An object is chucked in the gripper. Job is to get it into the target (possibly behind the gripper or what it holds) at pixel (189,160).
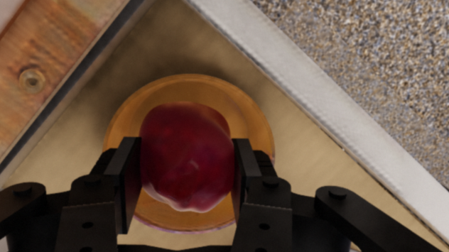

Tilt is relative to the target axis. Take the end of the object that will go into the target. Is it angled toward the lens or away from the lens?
Toward the lens
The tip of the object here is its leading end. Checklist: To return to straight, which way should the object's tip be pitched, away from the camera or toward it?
The tip should be pitched 6° away from the camera.
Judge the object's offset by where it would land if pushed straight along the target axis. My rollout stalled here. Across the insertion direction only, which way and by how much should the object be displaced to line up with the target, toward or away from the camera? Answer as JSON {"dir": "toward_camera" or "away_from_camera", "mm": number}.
{"dir": "away_from_camera", "mm": 11.6}
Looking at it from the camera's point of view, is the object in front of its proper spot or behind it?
front
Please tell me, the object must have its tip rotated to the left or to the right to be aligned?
To the right.
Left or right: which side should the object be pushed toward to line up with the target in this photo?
right
